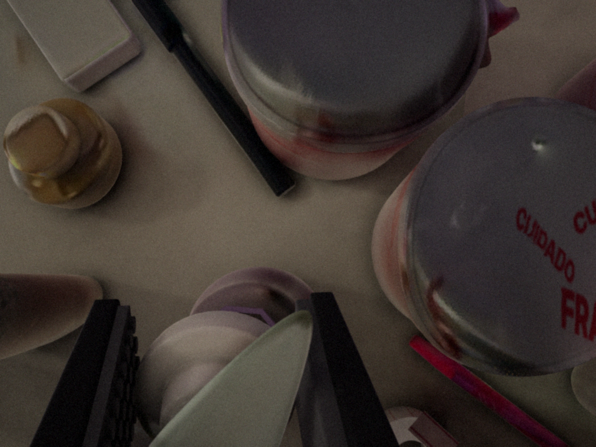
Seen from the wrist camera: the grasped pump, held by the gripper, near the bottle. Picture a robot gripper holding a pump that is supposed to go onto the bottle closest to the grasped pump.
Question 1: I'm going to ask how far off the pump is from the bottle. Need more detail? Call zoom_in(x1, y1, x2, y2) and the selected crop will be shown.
zoom_in(70, 187, 330, 447)
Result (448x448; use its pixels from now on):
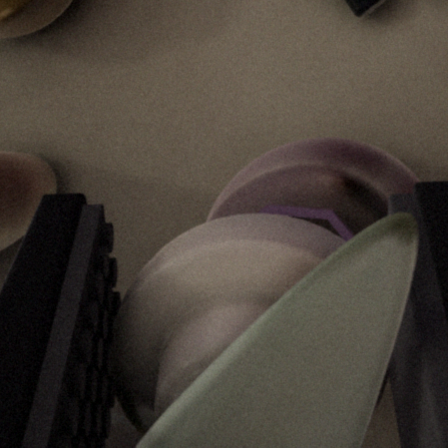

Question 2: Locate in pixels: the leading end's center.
(259, 329)

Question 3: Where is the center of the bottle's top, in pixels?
(292, 288)

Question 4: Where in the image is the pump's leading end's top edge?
(259, 207)

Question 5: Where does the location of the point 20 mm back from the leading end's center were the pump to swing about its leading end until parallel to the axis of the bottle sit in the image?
(231, 366)

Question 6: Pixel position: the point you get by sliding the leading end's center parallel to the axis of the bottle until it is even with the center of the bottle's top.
(291, 287)

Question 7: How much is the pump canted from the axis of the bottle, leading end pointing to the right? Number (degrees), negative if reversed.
-5

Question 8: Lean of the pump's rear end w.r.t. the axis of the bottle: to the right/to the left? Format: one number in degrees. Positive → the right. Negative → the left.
5

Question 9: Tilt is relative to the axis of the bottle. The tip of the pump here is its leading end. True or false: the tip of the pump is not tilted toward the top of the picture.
False

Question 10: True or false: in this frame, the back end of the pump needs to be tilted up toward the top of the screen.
True

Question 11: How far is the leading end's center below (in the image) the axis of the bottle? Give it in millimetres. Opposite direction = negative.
-0.2

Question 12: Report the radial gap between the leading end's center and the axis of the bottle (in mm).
0.2 mm

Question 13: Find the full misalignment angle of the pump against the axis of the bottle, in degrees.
23°
